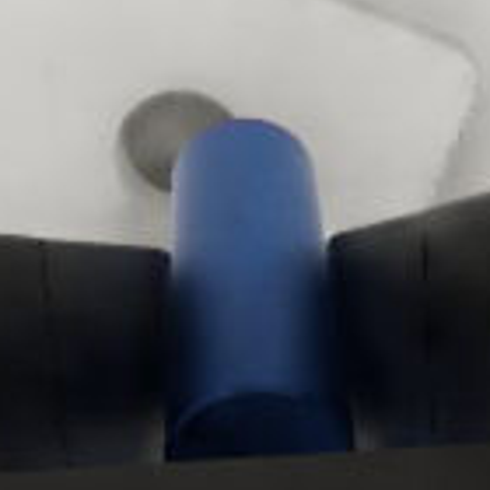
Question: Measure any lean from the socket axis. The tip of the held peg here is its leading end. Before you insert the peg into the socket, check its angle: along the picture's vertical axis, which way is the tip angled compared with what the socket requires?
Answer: Up
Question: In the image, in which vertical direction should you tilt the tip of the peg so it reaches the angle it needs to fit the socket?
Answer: Down
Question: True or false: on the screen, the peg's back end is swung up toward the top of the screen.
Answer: False
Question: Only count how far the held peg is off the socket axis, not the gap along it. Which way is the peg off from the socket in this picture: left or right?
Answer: right
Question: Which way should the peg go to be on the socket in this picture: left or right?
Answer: left
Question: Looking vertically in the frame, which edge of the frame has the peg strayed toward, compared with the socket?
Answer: The top edge
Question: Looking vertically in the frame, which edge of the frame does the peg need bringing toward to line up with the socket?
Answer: The bottom edge
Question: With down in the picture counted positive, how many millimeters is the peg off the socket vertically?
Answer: -2 mm
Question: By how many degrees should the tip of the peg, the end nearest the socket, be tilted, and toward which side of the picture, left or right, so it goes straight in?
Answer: 2° to the right
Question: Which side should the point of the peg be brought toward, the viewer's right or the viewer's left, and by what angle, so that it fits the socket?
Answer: The viewer's right, 2°
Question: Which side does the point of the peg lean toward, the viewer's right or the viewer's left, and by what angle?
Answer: The viewer's left, 2°
